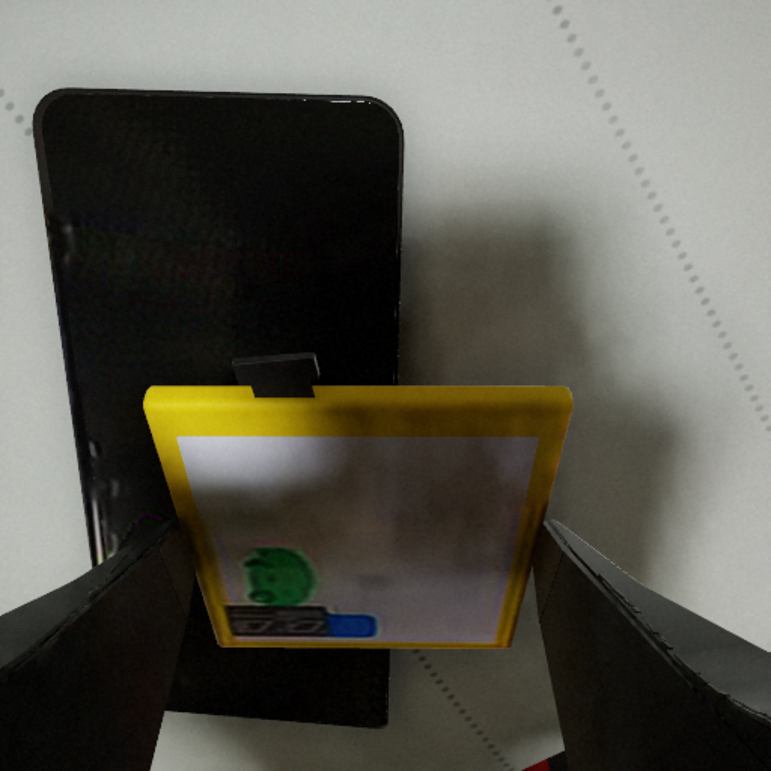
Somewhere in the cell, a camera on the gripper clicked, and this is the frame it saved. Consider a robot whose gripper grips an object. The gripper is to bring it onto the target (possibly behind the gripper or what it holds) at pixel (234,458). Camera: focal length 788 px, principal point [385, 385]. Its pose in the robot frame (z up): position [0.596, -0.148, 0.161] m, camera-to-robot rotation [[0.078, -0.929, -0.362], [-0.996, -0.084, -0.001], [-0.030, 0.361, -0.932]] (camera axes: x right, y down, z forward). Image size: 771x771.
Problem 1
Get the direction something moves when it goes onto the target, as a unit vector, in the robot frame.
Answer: [0.00, 0.00, -1.00]

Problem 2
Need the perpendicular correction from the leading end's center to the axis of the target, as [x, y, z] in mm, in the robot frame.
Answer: [-1.8, 30.0, 0.0]

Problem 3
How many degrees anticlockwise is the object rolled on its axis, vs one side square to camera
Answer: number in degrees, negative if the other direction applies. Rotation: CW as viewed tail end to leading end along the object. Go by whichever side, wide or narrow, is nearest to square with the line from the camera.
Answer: 2

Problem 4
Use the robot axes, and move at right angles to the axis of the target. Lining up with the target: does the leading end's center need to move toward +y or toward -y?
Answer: +y

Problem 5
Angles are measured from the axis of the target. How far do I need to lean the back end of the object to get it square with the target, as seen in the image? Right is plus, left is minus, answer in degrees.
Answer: -8°

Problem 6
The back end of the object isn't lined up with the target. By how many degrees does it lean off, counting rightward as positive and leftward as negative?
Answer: +8°

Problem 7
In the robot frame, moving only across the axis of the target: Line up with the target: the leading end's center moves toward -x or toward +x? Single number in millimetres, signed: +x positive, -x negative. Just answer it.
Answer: -2

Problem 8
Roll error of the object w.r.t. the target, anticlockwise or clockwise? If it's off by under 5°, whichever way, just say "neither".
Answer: neither

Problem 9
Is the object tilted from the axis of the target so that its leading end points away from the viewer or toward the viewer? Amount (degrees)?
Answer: toward, 24°

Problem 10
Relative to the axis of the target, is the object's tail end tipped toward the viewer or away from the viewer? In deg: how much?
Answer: away, 24°

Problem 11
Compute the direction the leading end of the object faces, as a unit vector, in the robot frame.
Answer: [0.42, 0.05, -0.91]
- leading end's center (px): [361, 530]
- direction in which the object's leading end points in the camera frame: [0.01, -0.72, 0.70]
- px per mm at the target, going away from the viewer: 4.0
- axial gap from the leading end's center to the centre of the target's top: 28 mm
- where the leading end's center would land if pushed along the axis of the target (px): [369, 462]
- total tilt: 25°
